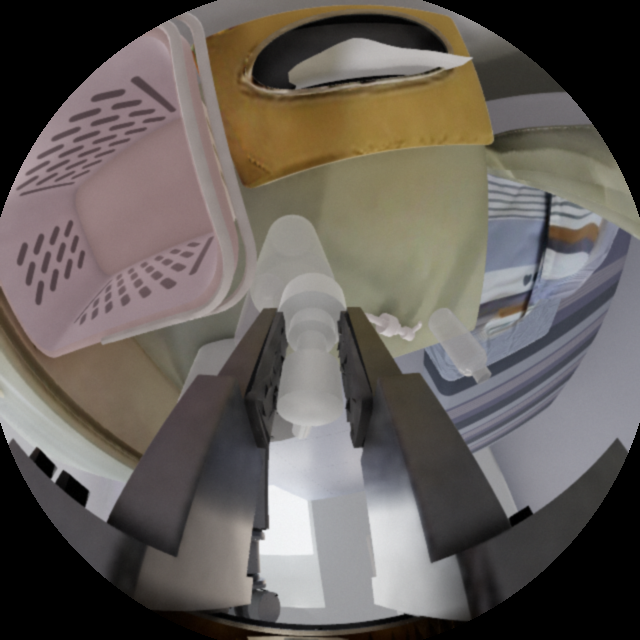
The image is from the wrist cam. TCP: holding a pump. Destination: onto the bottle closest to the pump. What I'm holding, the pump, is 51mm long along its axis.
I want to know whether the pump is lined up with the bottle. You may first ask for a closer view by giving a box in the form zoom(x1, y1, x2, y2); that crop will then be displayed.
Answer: zoom(160, 130, 450, 420)
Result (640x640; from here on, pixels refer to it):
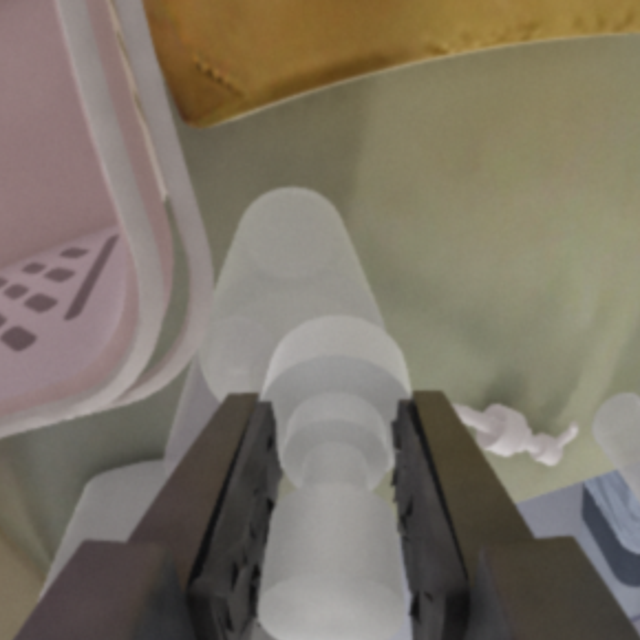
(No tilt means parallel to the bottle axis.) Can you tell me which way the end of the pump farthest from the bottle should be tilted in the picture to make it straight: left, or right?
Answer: Right
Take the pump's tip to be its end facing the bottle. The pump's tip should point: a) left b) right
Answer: a
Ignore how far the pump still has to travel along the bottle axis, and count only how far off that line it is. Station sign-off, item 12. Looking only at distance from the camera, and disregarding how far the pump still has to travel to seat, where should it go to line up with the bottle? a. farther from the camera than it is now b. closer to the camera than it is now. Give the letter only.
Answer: a
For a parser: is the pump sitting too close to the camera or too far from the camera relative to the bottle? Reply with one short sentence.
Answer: It is too close to the camera.
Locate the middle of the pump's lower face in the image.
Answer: [338, 377]
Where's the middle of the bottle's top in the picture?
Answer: [294, 381]
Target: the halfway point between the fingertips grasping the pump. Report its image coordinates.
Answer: [335, 445]
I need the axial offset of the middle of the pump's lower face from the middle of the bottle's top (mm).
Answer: 16.2
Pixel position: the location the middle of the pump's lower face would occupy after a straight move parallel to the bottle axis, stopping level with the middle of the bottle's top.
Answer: [331, 337]
